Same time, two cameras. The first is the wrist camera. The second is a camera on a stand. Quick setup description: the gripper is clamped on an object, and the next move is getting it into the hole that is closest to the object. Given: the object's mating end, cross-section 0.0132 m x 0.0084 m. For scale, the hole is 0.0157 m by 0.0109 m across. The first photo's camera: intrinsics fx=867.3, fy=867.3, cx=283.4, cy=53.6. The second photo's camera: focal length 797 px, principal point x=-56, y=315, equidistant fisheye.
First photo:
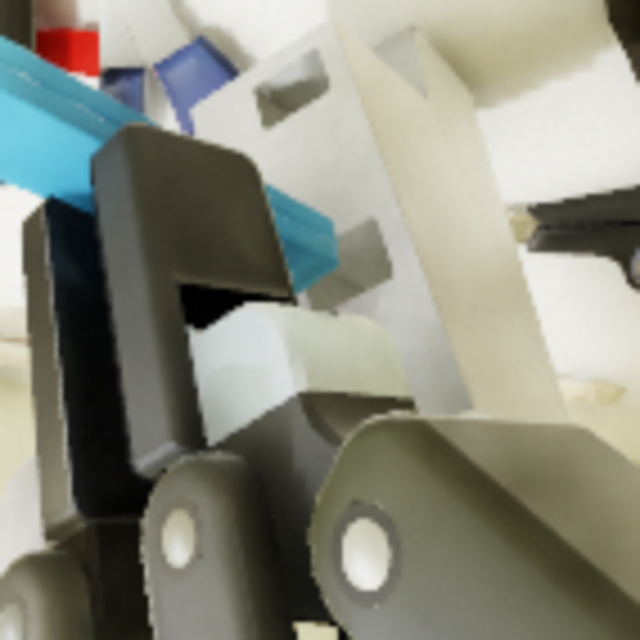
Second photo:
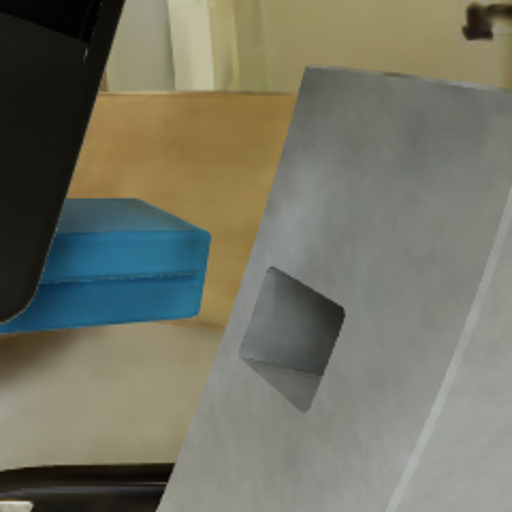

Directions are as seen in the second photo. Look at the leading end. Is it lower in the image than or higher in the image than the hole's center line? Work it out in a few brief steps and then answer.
Leading end at x=169, y=254, hole at x=287, y=335
Gap along the axis ≈ 15.0 mm
Pushed straight in, it lands at x=296, y=287
Its miss has a component of 48.8 px up in the image
Scale that way ≈ 9.91 px/mm
Offset = 48.8 / 9.91 = 4.9 mm
=> higher

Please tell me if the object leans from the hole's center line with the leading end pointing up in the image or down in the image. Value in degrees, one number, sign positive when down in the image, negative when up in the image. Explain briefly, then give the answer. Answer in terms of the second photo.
Leading end at x=169, y=254
10 mm back along its center line: x=74, y=257
If it were straight, that would be at x=71, y=230
The difference has a component of 25.7 px down in the image
At about 11.23 px/mm, that's 25.7 / 11.23 = 2.3 mm
Its tail end leans asin(2.3 / 10) = 13° that way, so its leading end points up in the image
=> -13

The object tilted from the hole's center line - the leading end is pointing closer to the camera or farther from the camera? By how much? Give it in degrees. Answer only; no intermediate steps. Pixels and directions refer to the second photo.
farther, 8°

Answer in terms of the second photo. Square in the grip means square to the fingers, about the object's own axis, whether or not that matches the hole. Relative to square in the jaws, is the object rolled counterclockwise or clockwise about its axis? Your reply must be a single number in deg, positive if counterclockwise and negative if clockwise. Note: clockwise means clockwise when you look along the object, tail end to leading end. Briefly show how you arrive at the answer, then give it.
Across its leading end, its midline runs from x=164, y=295 to x=175, y=212
Square in the fingers, that would run from x=164, y=295 to x=175, y=212
So it's rolled about 0°
=> 0

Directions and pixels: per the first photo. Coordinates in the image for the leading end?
x=306, y=264

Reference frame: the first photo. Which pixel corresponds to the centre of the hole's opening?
x=344, y=266

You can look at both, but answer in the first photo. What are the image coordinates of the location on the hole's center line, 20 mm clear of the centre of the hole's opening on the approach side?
x=272, y=229

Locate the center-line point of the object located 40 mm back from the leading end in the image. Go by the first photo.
x=68, y=146

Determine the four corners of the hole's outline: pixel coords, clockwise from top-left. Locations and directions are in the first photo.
x=297, y=258, x=375, y=215, x=396, y=276, x=313, y=319

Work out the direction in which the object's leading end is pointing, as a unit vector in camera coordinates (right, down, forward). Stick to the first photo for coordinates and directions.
[0.73, 0.48, 0.49]

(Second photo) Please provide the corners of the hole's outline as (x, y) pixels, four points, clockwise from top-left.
x=268, y=263, x=347, y=310, x=306, y=417, x=237, y=355

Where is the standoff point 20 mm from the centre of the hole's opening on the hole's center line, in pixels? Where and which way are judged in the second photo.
x=111, y=295

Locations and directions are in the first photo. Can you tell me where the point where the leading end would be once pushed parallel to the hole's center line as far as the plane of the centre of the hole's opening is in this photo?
x=359, y=290
